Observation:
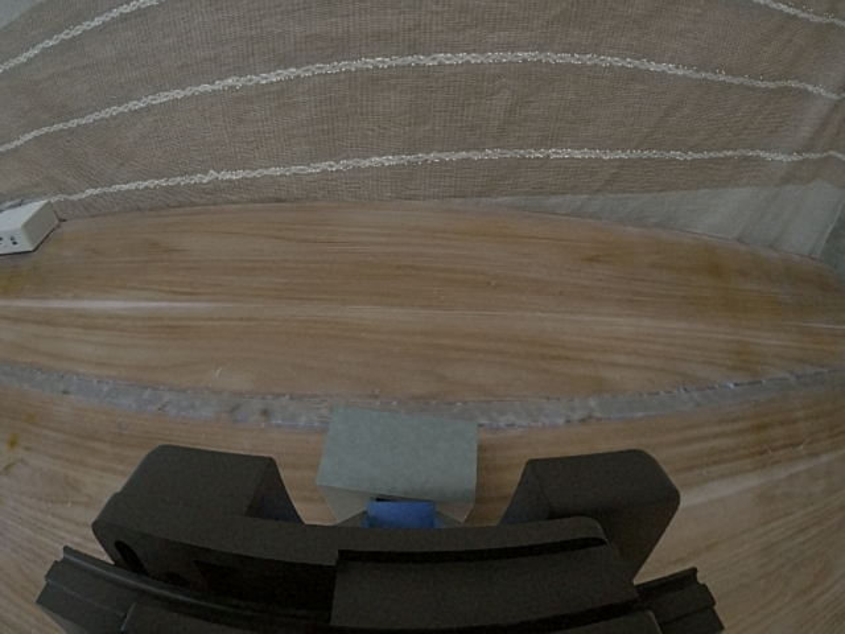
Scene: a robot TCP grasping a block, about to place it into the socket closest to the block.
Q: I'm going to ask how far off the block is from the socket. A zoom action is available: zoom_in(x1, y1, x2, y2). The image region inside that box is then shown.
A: zoom_in(310, 400, 460, 550)
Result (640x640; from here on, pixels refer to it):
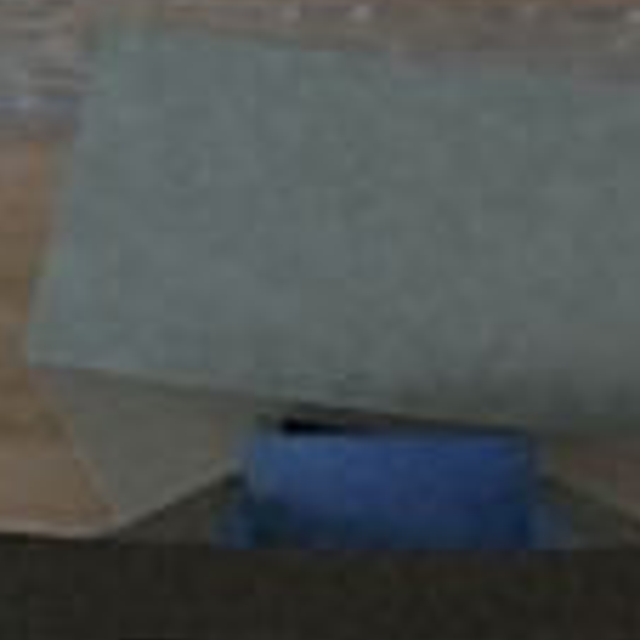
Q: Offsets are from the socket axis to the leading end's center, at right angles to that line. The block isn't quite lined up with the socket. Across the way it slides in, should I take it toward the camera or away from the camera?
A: away
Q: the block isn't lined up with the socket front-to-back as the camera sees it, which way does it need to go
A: back, away from the camera
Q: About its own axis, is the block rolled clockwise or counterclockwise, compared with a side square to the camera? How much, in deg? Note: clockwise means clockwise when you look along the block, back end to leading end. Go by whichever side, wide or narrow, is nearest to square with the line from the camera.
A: counterclockwise, 1°
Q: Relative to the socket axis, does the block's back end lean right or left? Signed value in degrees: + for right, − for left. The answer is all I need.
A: 7
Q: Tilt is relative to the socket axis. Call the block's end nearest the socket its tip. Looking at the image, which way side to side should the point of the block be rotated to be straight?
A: Right
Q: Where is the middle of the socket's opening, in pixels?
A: (392, 468)
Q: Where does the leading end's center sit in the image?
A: (391, 469)
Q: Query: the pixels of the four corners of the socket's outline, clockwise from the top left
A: (255, 412), (532, 446), (513, 513), (270, 483)
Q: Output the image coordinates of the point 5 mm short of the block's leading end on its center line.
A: (391, 518)
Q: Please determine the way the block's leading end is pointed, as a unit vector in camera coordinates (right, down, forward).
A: [-0.02, -0.73, 0.68]
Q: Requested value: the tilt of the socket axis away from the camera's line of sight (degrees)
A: 74°
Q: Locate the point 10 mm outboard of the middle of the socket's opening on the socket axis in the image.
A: (380, 557)
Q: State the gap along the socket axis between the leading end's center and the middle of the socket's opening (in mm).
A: 4.1 mm
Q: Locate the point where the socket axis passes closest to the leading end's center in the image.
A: (387, 504)
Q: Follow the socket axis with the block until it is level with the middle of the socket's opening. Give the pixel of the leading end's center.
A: (396, 430)
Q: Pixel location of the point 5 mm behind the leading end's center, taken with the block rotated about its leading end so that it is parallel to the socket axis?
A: (385, 518)
